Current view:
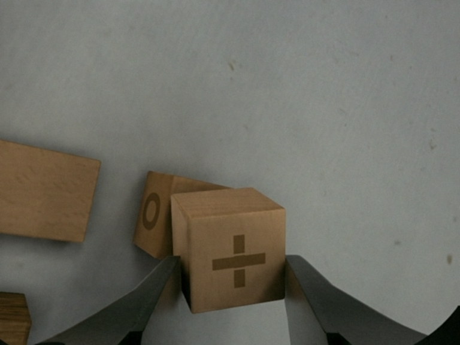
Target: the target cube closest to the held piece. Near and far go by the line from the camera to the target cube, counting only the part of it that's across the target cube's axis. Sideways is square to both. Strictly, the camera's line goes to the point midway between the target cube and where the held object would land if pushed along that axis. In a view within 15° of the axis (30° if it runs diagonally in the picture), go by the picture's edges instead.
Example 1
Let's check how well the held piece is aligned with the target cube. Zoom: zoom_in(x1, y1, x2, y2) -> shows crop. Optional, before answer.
zoom_in(90, 150, 280, 340)
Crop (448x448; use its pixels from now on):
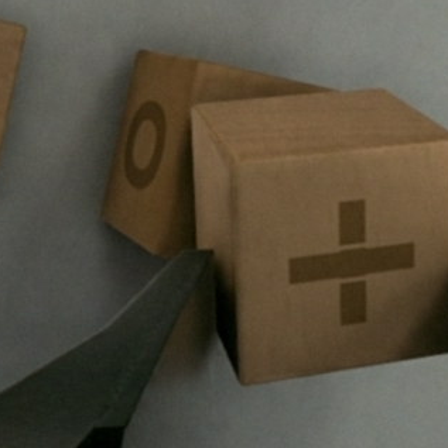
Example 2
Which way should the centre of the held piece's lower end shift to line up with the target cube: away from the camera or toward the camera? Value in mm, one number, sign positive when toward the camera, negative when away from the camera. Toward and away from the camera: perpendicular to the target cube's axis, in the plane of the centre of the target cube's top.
2.4
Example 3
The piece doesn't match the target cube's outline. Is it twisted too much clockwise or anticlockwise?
anticlockwise
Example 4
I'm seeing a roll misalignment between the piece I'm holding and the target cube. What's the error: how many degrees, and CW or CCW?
18° CCW
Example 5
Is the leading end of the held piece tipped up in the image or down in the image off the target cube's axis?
Up
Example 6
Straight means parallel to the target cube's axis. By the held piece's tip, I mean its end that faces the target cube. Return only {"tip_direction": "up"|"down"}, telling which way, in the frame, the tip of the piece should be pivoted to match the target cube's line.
{"tip_direction": "down"}
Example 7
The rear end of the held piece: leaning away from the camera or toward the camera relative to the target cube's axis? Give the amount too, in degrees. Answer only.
Toward, 8°
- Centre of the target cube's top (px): (266, 173)
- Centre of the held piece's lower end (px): (292, 189)
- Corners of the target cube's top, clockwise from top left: (198, 57), (369, 96), (329, 280), (153, 258)
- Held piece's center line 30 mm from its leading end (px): (353, 262)
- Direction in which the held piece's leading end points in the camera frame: [-0.29, -0.19, 0.94]
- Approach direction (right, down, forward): [-0.47, -0.06, 0.88]
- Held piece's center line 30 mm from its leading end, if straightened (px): (396, 229)
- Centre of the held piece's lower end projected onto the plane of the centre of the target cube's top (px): (277, 183)
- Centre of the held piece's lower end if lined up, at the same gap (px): (281, 178)
